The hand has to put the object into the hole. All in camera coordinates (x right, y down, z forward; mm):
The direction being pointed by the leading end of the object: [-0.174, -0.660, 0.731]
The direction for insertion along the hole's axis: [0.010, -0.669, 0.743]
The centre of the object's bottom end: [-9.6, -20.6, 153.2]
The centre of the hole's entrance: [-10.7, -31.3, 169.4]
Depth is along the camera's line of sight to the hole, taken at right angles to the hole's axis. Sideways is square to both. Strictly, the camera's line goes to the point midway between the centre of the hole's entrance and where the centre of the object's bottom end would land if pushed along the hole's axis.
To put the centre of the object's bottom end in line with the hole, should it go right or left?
Left

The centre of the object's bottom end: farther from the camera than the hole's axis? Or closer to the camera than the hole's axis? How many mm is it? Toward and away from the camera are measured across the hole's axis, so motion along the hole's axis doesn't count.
Closer, 3.0 mm

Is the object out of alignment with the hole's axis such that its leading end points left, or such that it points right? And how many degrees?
Left, 11 degrees
